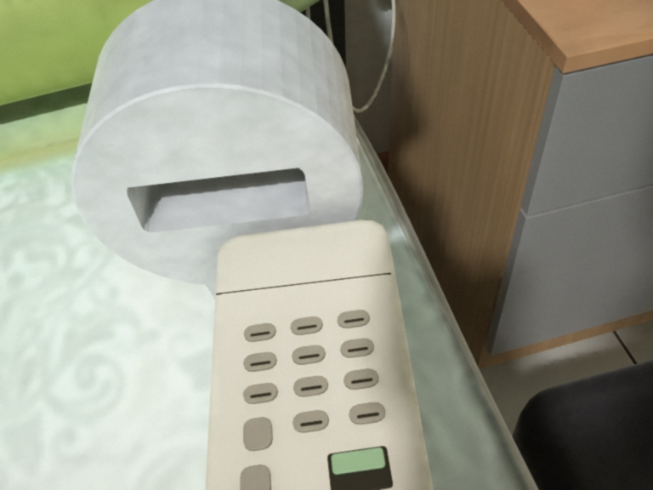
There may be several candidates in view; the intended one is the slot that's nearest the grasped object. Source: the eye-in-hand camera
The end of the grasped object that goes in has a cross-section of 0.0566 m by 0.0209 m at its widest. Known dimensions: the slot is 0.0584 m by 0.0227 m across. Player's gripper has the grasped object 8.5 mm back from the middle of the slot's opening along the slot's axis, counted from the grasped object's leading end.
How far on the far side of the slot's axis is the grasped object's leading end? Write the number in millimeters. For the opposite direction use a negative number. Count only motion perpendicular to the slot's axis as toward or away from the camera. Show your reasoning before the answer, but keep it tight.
Leading end at [304, 245], slot at [220, 201]
Gap along the axis ≈ 8.5 mm
Pushed straight in, it lands at [303, 226]
Its miss has a component of 25.2 px away from the camera
Scale that way ≈ 1.98 px/mm
Offset = 25.2 / 1.98 = 12.7 mm
=> 12.7

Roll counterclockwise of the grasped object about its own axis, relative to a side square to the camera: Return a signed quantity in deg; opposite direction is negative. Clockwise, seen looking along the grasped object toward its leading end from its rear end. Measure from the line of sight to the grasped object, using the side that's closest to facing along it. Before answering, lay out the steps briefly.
Across its leading end, its midline runs from [233, 254] to [375, 235]
Square to the camera, that would run from [232, 250] to [375, 240]
So it's rolled about 5° counterclockwise
=> 5

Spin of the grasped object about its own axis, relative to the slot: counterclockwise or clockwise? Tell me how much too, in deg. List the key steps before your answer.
Across its leading end, its midline runs from [233, 254] to [375, 235]
Matched to the slot, that would run from [233, 253] to [375, 236]
So it's rolled about 1° counterclockwise
=> Counterclockwise, 1°

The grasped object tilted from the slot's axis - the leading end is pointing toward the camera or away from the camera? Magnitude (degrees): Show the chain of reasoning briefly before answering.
Leading end at [304, 245]
50 mm back along its center line: [312, 365]
If it were straight, that would be at [311, 373]
The difference has a component of 7.0 px toward the camera
At about 1.74 px/mm, that's 7.0 / 1.74 = 4.0 mm
Its rear end leans asin(4.0 / 50) = 5° that way, so its leading end points away from the camera
=> Away, 5°

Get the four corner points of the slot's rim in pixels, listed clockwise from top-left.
[124, 187], [303, 167], [311, 214], [144, 233]

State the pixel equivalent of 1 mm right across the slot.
3.0

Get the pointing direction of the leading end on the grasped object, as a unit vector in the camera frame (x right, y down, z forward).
[-0.07, -0.71, 0.70]
